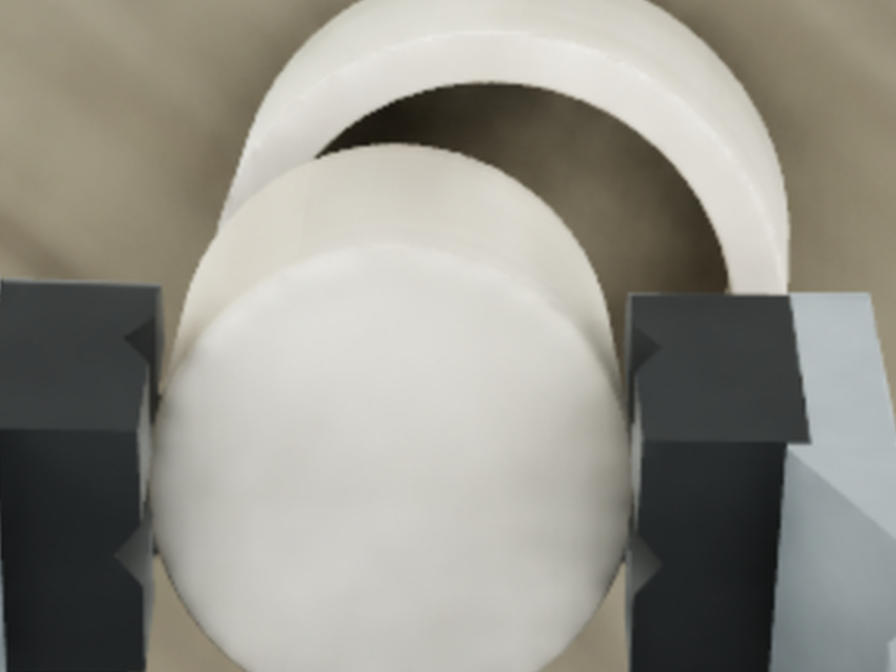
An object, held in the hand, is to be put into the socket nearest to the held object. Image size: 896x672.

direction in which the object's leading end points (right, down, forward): [0.00, -0.11, 0.99]
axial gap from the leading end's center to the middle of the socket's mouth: 7 mm

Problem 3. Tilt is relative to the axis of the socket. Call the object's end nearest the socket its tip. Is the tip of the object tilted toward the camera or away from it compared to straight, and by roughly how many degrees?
Away from the camera, 11°

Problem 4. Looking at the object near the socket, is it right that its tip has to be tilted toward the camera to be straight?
Yes
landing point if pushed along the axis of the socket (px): (406, 308)
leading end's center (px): (395, 353)
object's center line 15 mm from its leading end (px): (393, 418)
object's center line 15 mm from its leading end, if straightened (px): (369, 457)

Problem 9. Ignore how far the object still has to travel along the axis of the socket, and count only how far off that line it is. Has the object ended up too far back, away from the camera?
Yes

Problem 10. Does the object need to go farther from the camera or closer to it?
Closer to the camera, by 2 mm.

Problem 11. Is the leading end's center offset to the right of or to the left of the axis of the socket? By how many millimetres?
6 mm left

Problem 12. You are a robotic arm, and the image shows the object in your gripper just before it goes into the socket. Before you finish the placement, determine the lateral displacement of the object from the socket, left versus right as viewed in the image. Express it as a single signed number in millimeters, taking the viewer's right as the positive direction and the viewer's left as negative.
-6 mm
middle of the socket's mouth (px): (495, 306)
